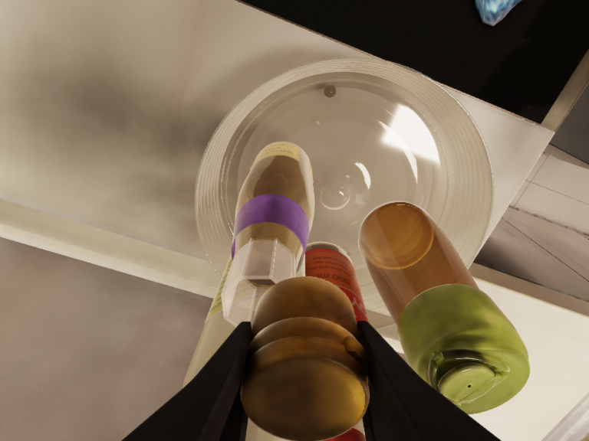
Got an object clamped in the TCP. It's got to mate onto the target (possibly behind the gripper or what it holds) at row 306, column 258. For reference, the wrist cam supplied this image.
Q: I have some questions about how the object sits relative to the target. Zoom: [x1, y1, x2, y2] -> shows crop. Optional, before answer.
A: [180, 190, 430, 440]
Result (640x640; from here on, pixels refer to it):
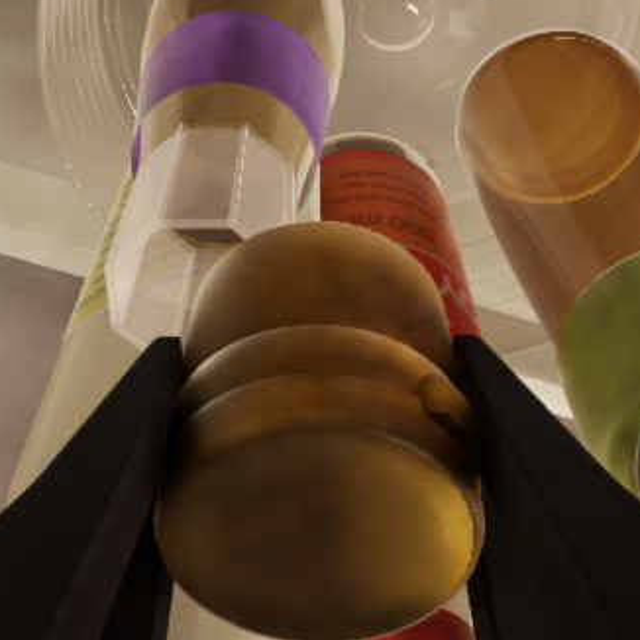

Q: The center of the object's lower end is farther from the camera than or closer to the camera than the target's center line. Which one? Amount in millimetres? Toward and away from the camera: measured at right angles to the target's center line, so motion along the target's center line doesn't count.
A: Closer, 3.4 mm

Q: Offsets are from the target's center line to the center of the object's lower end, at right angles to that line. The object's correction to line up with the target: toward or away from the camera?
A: Away

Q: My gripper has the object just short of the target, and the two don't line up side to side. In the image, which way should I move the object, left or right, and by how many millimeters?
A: Left, 16.8 mm

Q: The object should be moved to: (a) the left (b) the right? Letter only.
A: a

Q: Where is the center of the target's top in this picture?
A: (199, 298)

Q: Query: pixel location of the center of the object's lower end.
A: (318, 324)

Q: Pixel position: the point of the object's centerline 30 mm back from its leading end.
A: (318, 516)

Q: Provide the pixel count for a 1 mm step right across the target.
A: 7.0

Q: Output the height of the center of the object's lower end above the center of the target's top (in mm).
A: 7.9 mm

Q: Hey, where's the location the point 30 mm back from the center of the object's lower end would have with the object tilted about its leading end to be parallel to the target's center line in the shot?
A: (321, 515)

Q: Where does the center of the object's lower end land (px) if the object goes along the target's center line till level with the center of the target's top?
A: (317, 288)
